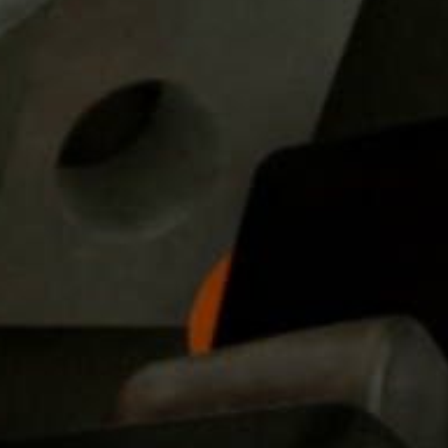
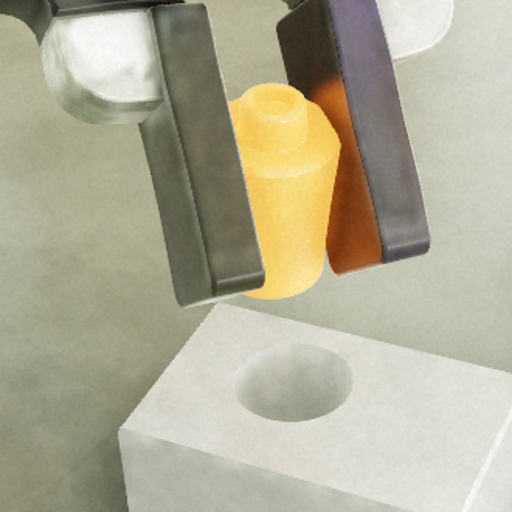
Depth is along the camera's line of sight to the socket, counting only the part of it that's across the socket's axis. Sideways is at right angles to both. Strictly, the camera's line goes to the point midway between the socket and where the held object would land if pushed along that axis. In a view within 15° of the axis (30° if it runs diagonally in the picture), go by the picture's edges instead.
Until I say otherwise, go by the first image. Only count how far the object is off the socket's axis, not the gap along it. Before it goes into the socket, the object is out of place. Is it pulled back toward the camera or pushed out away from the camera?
Pushed out
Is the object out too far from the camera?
Yes
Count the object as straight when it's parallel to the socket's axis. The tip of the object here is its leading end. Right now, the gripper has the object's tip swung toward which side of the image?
Left
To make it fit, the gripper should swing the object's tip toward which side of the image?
Right
